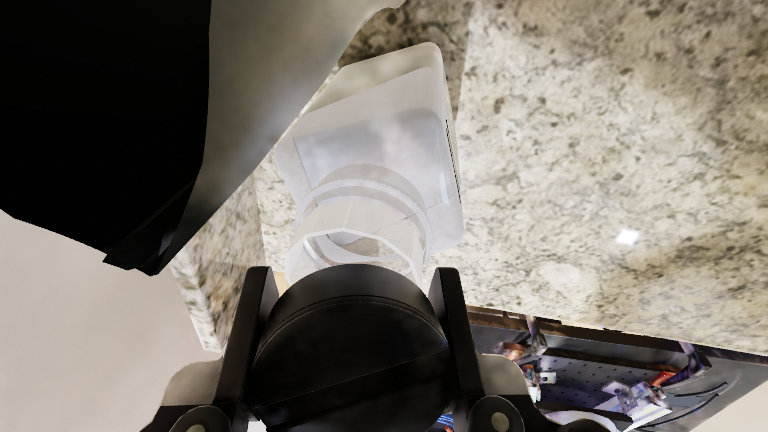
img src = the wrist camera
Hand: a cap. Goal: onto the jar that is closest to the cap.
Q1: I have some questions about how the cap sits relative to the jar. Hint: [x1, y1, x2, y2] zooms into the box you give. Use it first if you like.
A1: [230, 92, 570, 432]
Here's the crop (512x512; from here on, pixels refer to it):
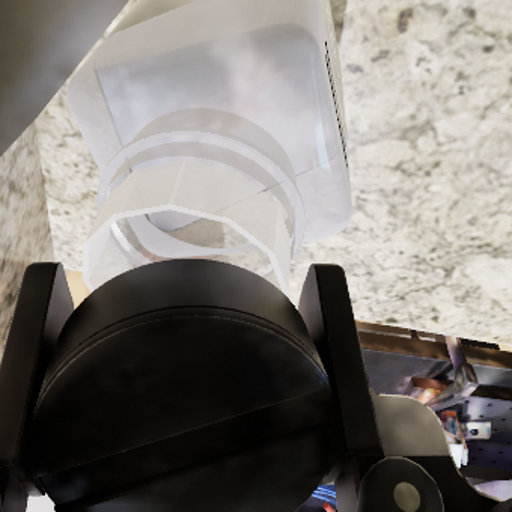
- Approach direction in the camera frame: [0.12, -0.61, 0.78]
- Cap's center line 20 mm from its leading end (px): (189, 450)
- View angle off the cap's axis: 40°
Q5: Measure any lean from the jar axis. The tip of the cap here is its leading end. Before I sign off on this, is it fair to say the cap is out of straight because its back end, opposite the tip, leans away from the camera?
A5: No
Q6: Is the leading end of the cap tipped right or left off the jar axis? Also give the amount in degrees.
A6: Left, 10°
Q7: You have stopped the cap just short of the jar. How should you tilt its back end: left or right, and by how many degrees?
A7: Left, 10°
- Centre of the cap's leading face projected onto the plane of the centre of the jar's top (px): (199, 307)
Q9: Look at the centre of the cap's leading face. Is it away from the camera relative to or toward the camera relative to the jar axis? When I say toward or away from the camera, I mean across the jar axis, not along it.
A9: Away
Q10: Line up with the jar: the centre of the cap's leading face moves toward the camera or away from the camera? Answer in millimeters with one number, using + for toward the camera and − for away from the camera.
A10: 6.1
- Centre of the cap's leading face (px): (185, 370)
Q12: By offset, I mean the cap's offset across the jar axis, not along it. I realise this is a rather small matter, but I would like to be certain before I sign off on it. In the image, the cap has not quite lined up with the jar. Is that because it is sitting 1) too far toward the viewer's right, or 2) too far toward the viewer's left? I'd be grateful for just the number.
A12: 1
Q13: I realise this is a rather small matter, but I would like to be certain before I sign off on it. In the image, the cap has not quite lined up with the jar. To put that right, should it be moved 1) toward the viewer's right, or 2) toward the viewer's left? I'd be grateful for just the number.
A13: 2
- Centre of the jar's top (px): (182, 285)
